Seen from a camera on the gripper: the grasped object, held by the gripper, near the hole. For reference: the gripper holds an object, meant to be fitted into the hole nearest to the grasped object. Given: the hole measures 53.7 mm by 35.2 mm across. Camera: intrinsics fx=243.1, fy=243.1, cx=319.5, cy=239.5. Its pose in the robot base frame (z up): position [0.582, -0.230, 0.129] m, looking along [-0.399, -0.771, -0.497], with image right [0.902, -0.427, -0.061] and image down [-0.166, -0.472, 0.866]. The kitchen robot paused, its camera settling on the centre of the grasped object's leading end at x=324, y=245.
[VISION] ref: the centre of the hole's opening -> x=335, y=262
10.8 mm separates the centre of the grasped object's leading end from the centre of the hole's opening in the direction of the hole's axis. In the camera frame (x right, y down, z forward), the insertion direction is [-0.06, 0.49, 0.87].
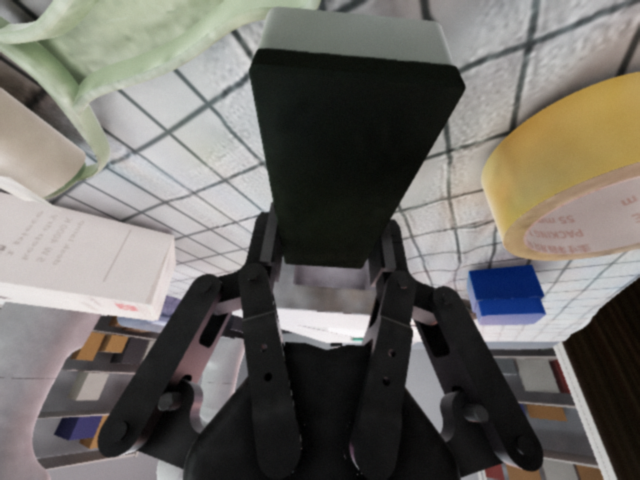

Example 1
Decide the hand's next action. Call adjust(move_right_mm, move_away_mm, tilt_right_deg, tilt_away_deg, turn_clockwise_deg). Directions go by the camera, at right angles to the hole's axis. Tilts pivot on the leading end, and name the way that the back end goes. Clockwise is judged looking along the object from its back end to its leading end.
adjust(9.3, -4.6, 0, 2, 1)
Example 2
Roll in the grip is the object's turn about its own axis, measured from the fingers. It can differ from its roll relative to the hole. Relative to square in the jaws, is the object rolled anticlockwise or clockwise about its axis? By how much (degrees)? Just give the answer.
0°
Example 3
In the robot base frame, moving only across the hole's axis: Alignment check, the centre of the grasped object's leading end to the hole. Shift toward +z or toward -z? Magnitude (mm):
+z, 5.9 mm
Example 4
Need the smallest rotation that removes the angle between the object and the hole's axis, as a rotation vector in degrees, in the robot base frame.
[-2, 1, 0]
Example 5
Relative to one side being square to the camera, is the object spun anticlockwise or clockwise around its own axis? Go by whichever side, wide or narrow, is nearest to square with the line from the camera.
Anticlockwise
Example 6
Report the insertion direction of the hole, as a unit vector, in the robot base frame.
[-0.48, -0.88, 0.00]
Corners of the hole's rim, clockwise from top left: x=298, y=236, x=373, y=242, x=376, y=290, x=292, y=284
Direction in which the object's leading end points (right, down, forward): [-0.06, 0.47, 0.88]
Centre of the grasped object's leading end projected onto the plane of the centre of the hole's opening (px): x=323, y=253
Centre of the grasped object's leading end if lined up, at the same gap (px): x=337, y=255
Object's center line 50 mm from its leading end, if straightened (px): x=332, y=194
